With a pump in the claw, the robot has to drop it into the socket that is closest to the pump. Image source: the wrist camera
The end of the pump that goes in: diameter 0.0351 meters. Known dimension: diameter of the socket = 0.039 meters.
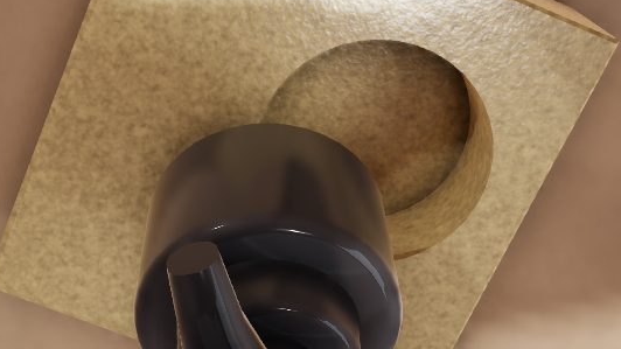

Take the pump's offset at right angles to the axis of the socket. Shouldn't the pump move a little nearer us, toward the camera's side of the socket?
Yes

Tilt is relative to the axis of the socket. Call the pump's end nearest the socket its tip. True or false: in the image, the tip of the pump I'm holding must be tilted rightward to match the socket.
False

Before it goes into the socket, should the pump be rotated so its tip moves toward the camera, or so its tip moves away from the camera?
It should be rotated so its tip moves away from the camera.

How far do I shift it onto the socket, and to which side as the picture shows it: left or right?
18.3 mm to the right

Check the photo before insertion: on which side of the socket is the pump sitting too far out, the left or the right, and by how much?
The left, 18.3 mm
